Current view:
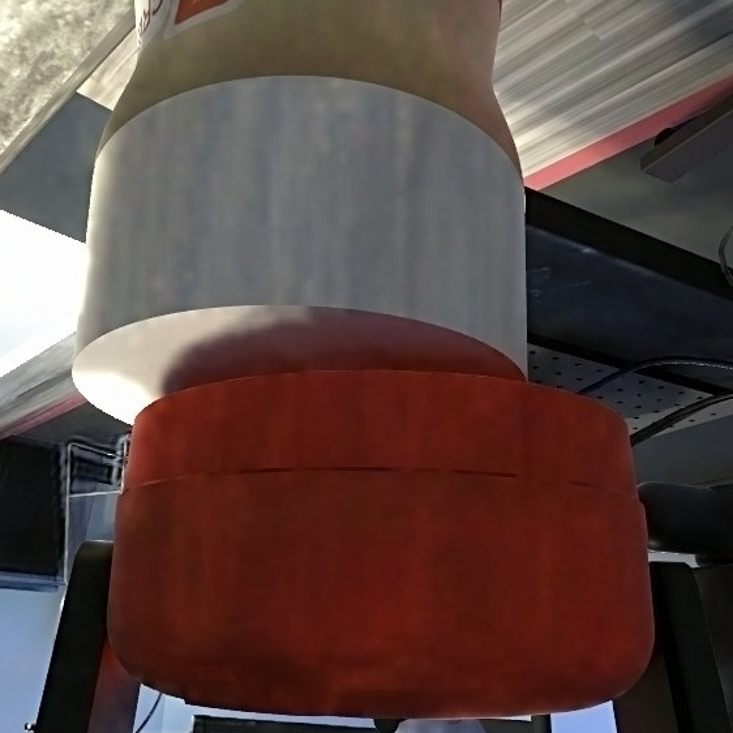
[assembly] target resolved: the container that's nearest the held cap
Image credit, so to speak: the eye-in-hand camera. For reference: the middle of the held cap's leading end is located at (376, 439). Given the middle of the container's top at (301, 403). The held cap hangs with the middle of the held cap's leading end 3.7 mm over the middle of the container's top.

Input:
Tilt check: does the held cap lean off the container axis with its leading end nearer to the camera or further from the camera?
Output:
Nearer

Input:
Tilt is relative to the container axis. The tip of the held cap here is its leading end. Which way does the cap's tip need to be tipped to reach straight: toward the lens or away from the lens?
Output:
Away from the lens, by 4°.

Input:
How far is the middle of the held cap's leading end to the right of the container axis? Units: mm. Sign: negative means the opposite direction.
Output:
11.4

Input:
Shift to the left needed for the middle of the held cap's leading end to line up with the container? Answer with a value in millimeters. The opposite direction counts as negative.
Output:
11.4

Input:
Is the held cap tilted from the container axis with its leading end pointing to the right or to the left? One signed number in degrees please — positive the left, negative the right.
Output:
1

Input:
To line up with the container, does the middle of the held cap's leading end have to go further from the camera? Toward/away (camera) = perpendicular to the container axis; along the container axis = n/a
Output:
No

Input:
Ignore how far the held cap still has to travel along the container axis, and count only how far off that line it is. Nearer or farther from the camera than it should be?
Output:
farther

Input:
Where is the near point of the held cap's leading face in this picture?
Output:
(395, 368)

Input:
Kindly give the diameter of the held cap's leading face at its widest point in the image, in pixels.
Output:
492 px

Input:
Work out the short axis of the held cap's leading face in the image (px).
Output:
109 px

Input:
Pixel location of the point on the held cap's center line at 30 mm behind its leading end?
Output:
(375, 652)

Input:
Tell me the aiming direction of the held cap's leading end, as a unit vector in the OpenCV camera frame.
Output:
[0.02, -0.94, 0.34]

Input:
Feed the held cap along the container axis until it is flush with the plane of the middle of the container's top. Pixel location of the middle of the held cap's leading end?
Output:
(376, 415)

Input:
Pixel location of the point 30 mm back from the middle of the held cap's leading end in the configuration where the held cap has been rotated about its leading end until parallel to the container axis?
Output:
(373, 652)
